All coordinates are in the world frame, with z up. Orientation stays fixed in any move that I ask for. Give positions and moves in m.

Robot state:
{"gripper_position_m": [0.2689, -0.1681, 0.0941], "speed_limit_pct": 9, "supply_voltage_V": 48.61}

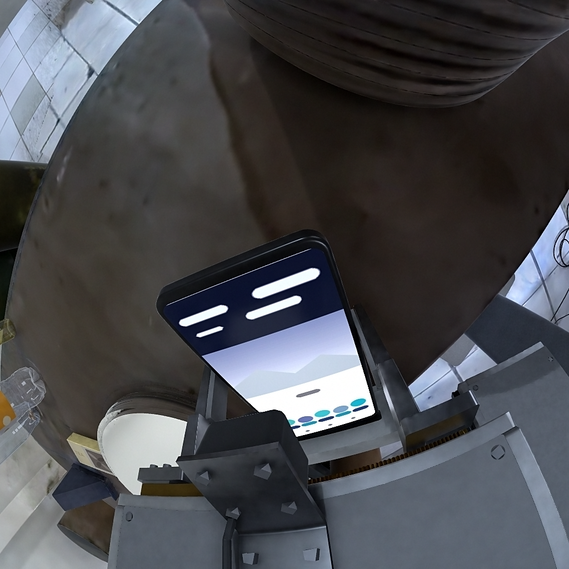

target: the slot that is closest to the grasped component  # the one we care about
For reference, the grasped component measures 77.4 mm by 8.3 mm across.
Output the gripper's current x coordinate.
0.2689
